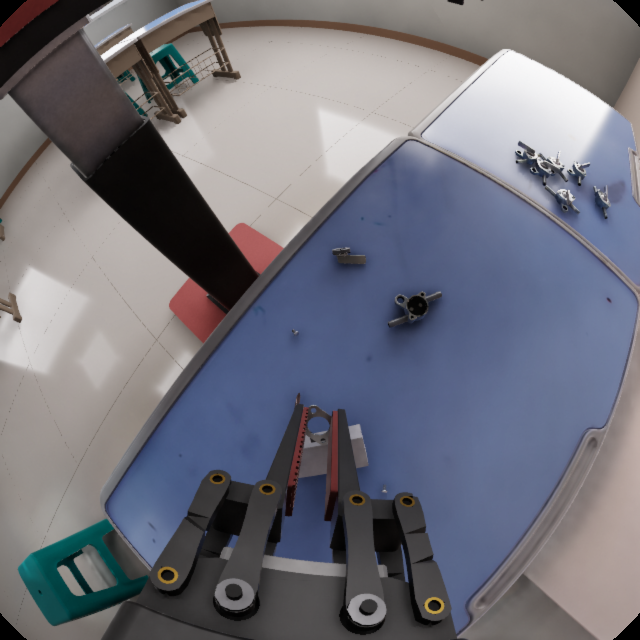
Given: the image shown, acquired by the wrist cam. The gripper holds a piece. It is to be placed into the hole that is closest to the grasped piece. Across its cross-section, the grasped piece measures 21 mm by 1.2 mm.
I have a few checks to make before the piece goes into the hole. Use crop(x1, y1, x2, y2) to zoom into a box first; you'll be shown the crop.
crop(290, 380, 390, 480)
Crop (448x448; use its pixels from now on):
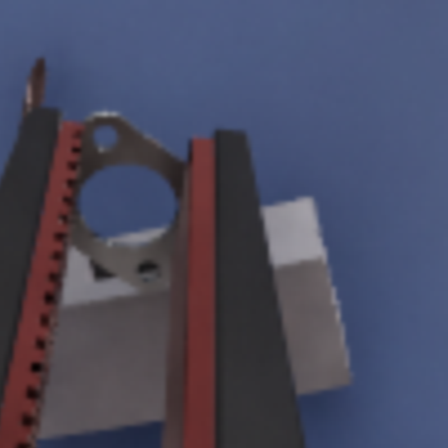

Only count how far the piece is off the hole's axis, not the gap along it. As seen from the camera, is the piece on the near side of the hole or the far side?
near

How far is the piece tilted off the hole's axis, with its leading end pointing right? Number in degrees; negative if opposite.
1

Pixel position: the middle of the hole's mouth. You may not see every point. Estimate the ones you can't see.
[169, 256]

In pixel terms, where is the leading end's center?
[155, 289]

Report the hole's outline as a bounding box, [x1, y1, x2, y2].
[85, 229, 255, 283]

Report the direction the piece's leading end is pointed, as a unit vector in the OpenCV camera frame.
[0.26, 0.95, 0.18]

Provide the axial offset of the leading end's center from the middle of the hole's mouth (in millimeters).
1.9

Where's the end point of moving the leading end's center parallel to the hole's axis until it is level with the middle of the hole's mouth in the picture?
[158, 299]

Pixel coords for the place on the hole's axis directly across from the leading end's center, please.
[167, 246]
